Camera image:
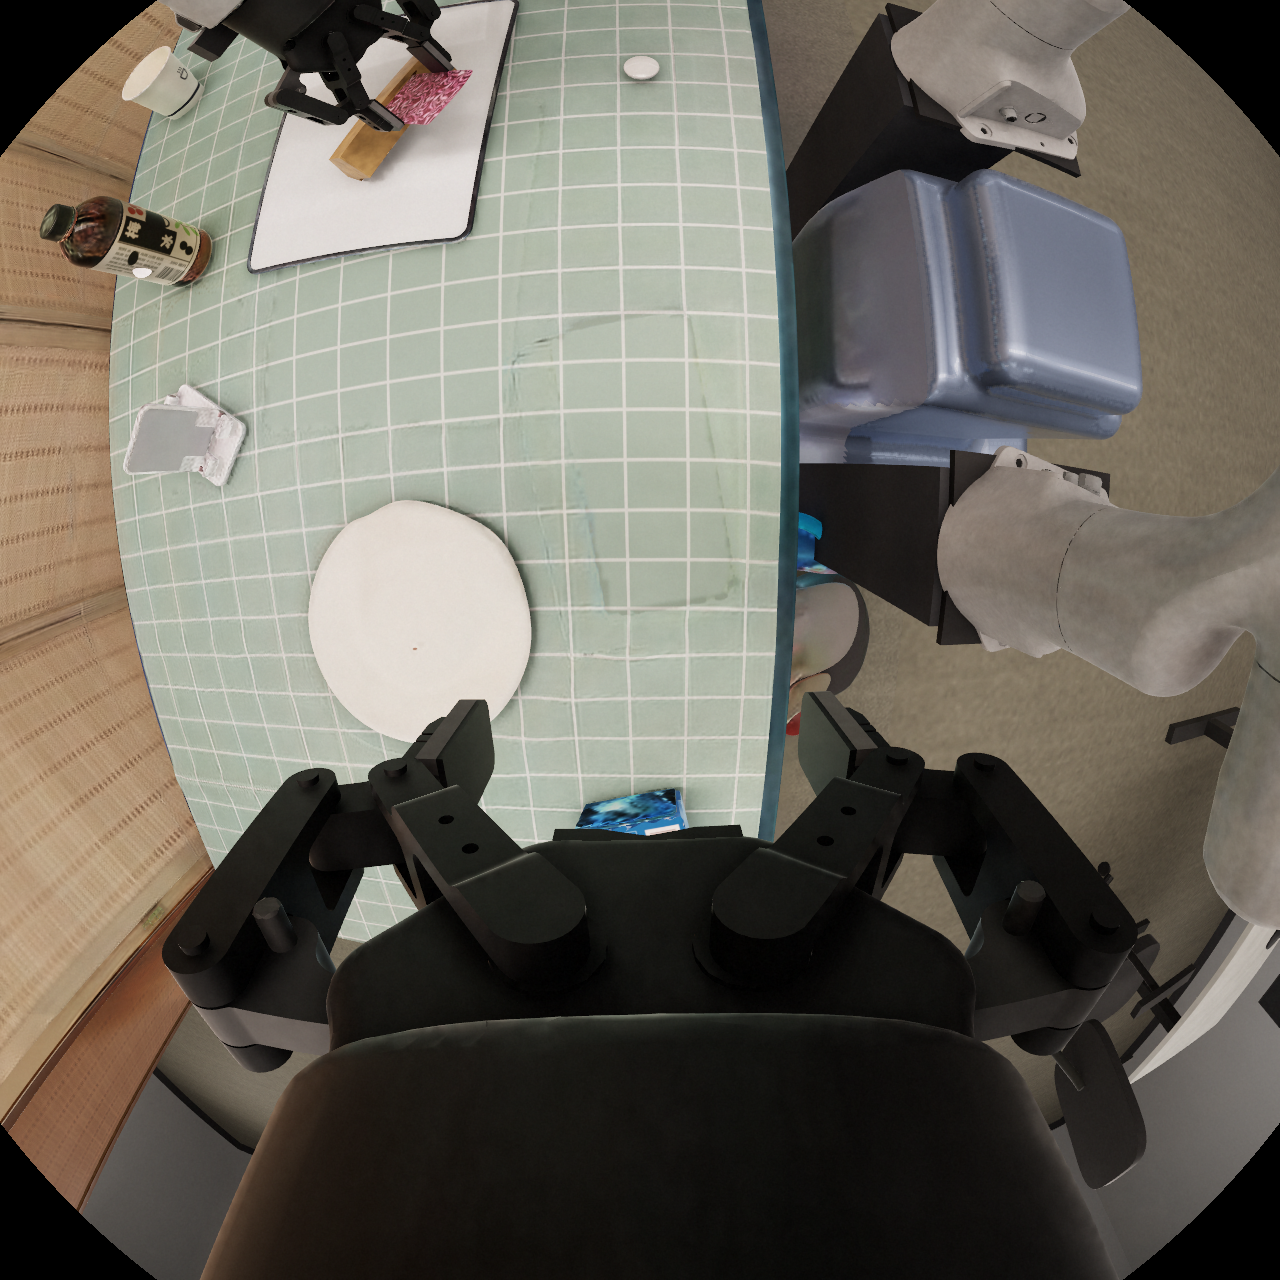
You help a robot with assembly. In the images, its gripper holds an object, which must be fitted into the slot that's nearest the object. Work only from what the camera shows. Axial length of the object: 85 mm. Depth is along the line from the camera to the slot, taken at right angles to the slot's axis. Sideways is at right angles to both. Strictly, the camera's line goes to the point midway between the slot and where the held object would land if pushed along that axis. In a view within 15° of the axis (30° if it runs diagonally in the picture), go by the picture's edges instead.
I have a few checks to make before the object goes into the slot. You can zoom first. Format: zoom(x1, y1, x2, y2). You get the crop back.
zoom(360, 40, 500, 180)
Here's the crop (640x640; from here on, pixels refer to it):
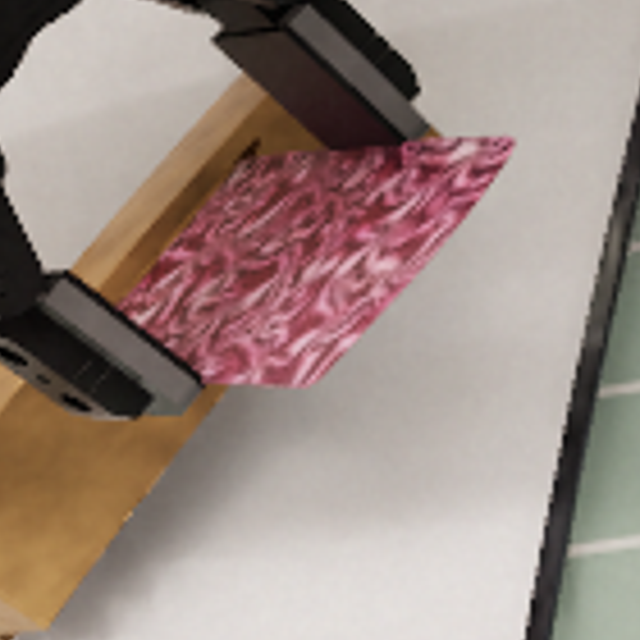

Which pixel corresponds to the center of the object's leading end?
[146, 269]

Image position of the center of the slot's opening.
[169, 253]

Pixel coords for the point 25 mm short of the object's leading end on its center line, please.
[219, 265]

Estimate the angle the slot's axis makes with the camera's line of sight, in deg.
28

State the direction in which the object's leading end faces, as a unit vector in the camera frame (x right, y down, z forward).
[-0.77, -0.60, 0.22]

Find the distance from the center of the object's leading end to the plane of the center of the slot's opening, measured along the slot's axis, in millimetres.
2.9

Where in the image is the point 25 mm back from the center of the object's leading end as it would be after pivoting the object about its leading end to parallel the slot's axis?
[214, 251]

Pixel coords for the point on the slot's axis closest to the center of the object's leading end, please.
[176, 251]

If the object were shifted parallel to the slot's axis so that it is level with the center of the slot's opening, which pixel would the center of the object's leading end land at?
[139, 271]

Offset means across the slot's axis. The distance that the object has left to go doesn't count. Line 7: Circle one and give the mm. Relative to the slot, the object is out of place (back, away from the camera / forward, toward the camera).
Forward, toward the camera, 6.5 mm

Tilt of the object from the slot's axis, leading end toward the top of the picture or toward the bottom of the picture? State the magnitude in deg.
7° up

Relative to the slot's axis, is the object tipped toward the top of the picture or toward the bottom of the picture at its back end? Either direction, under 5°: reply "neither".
Down
